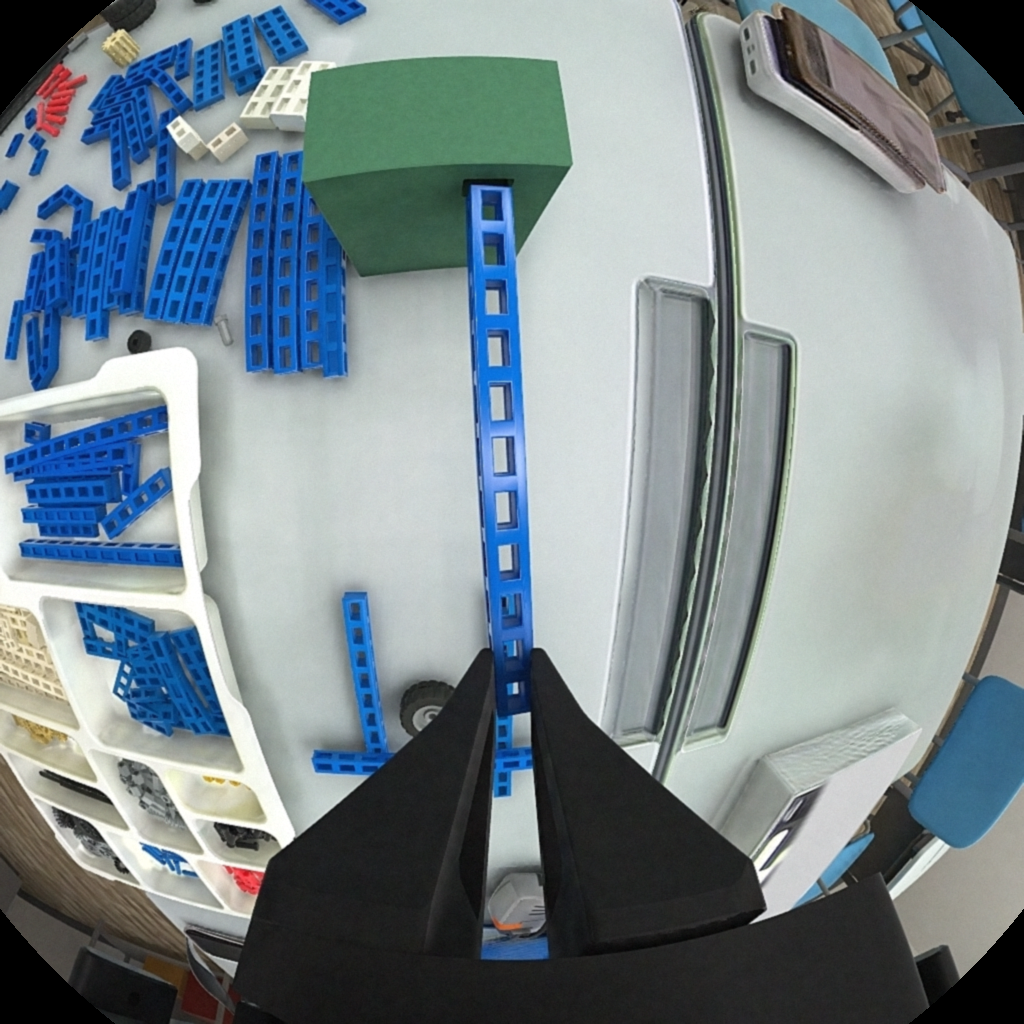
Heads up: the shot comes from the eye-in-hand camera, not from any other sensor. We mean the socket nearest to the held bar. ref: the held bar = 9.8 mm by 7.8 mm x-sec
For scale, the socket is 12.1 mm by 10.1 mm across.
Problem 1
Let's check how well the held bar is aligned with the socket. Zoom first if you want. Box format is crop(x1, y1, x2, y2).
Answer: crop(400, 180, 580, 360)
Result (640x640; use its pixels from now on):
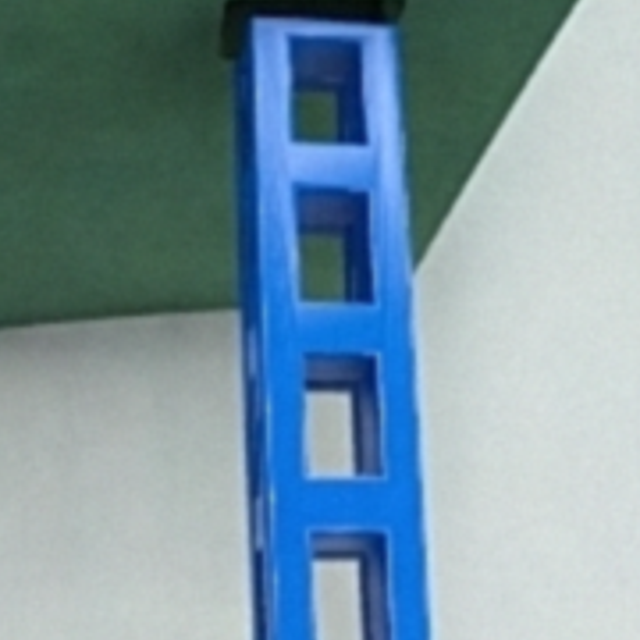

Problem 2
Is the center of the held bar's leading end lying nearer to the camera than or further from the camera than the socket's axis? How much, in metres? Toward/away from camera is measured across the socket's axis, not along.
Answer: Nearer, 0.0024 m

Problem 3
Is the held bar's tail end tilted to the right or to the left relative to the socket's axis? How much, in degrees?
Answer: Left, 1.5°

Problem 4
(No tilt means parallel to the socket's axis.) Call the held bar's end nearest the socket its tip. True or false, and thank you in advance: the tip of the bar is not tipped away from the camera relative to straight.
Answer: False

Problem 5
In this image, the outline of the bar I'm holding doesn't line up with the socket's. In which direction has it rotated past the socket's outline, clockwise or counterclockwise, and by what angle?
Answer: Clockwise, 4.3°.

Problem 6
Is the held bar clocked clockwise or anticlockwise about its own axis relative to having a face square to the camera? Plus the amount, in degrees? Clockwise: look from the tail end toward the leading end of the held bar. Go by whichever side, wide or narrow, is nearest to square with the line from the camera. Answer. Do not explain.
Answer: Clockwise, 11.8°
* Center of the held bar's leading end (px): (313, 45)
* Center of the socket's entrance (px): (309, 27)
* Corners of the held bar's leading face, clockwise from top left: (249, 13), (398, 22), (372, 77), (231, 70)
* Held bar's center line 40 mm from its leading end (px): (337, 598)
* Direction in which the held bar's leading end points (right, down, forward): [-0.05, -0.98, -0.17]
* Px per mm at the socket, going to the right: 14.7
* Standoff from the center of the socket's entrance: 0.0027 m
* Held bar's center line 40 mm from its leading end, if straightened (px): (355, 605)
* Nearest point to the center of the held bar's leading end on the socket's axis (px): (311, 60)
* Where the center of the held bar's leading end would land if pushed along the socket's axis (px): (310, 12)
